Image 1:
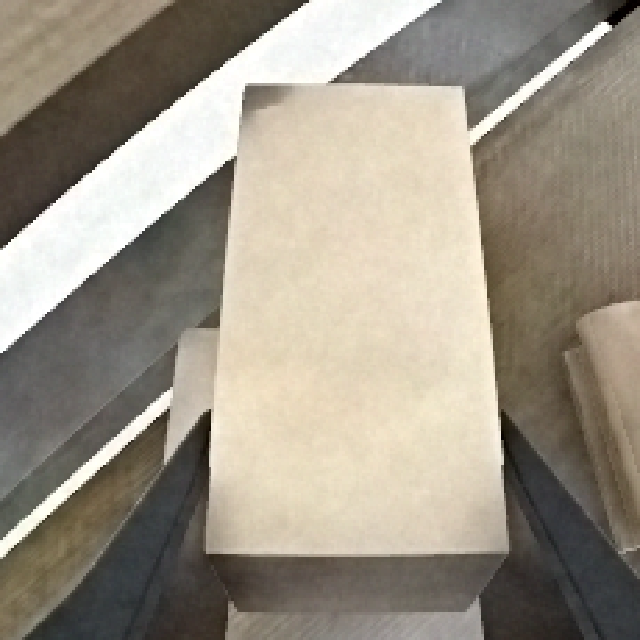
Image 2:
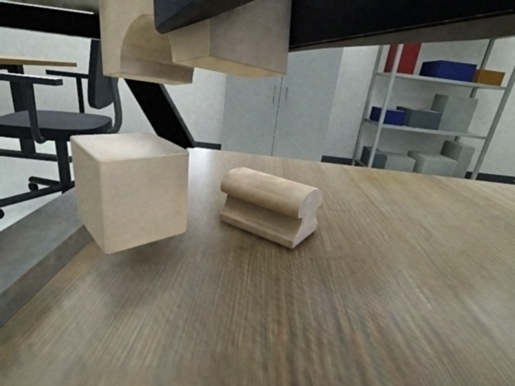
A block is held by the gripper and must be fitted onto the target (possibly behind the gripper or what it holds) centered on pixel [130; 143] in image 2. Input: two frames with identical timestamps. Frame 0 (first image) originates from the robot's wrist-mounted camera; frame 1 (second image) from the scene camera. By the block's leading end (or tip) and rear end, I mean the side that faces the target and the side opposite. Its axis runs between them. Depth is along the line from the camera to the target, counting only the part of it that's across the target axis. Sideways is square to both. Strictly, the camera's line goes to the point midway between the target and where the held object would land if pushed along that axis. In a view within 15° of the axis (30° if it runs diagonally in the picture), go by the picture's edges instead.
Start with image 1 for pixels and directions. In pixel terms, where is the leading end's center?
(350, 393)
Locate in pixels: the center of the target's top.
(250, 413)
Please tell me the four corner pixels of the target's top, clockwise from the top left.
(178, 325), (340, 330), (330, 509), (158, 499)
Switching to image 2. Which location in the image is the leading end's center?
(185, 75)
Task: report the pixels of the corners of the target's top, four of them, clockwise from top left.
(66, 134), (151, 131), (194, 152), (98, 160)
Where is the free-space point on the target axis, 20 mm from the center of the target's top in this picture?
(127, 77)
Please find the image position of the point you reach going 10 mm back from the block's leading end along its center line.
(185, 42)
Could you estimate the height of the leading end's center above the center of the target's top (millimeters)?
22.3 mm
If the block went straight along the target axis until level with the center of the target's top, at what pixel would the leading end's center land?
(183, 142)
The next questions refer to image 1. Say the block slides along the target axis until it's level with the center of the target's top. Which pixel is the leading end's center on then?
(356, 434)
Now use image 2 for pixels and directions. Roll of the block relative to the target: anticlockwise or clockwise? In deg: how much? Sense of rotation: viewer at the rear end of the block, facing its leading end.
anticlockwise, 3°
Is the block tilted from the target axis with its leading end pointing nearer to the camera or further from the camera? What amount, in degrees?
nearer, 9°
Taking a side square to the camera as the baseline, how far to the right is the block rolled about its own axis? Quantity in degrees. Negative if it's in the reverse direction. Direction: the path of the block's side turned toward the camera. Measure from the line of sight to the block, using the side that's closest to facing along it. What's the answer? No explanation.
34
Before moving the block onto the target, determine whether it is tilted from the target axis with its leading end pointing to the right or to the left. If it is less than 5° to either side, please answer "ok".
ok
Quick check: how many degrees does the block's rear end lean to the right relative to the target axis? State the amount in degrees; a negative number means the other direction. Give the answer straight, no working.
-1
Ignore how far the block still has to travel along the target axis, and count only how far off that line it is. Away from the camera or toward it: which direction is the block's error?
Away from the camera.
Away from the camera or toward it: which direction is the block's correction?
Toward the camera.
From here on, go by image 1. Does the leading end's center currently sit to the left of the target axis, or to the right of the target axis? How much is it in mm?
right, 15.3 mm
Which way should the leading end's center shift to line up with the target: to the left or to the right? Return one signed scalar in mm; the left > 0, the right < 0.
15.3
